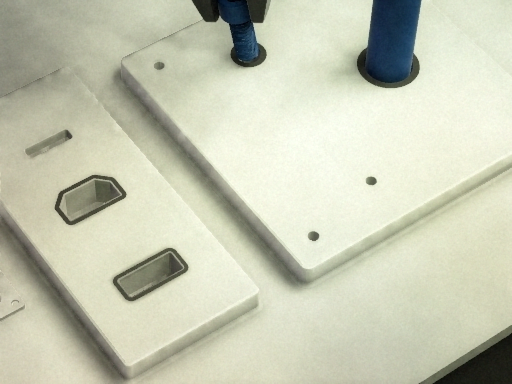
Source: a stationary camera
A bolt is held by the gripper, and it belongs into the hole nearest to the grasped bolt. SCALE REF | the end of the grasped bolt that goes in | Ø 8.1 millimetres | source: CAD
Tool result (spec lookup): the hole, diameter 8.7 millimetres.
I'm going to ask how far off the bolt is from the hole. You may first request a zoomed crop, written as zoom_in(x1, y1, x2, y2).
zoom_in(190, 0, 310, 120)
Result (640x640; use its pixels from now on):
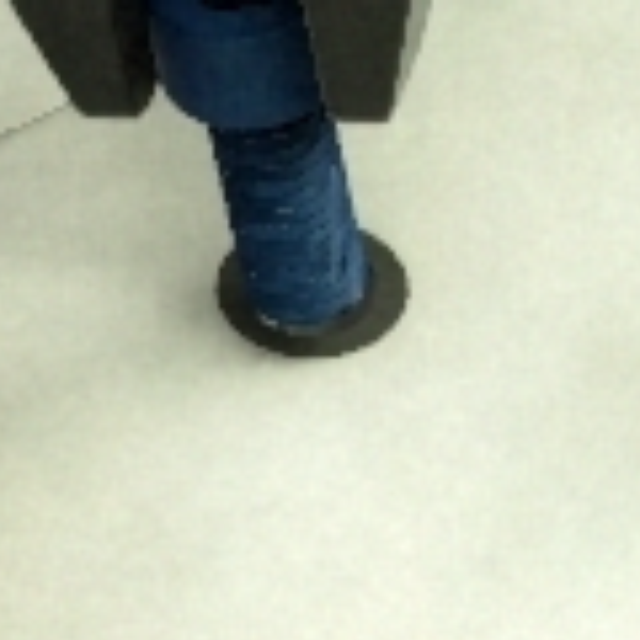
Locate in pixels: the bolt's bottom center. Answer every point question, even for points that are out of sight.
(307,287)
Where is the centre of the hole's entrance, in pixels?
(312,287)
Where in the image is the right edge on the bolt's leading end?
(368,281)
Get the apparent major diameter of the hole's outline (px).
134
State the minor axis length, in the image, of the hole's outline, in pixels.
97
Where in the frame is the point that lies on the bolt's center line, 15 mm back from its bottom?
(271,123)
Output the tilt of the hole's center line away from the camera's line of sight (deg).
43.6
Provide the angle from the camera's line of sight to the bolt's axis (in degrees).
45.9
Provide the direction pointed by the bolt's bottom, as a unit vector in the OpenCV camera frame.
[0.15, 0.64, 0.76]
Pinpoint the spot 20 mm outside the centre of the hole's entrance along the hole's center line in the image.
(319,71)
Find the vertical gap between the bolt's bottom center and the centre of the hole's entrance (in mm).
2
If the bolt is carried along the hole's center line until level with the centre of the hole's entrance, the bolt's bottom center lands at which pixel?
(307,307)
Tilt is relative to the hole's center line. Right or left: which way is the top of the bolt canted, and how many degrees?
Left, 10.3 degrees
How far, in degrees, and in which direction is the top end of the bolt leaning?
10.3° to the left
